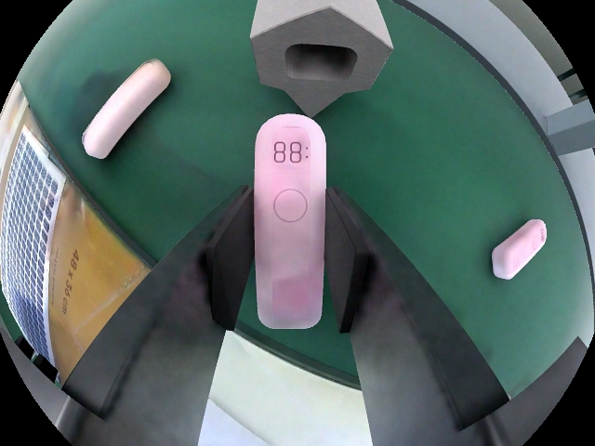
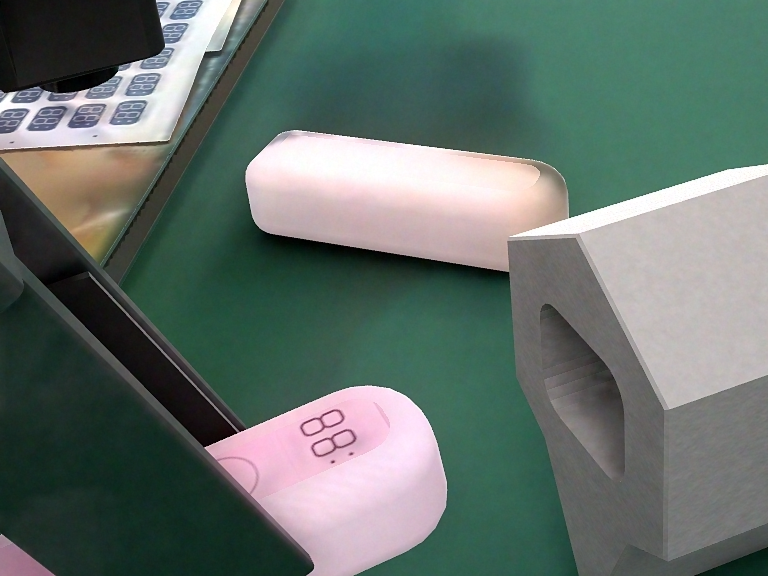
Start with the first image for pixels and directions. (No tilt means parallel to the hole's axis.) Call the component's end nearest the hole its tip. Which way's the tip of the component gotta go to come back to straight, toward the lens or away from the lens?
Away
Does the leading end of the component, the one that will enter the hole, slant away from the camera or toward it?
toward
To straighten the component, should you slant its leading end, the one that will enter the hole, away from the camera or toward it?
away
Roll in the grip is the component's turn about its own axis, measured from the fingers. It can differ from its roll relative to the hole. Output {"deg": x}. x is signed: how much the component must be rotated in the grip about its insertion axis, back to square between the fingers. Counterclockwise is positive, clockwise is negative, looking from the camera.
{"deg": 2}
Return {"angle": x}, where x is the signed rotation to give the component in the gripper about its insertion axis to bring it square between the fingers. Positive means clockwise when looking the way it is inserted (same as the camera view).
{"angle": -2}
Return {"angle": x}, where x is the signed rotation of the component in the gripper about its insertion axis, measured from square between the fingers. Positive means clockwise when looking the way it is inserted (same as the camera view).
{"angle": 2}
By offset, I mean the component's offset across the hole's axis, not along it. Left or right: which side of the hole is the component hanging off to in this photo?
left
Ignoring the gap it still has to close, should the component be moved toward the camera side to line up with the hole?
Yes
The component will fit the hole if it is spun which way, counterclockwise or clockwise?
counterclockwise
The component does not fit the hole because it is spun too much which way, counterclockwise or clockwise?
clockwise
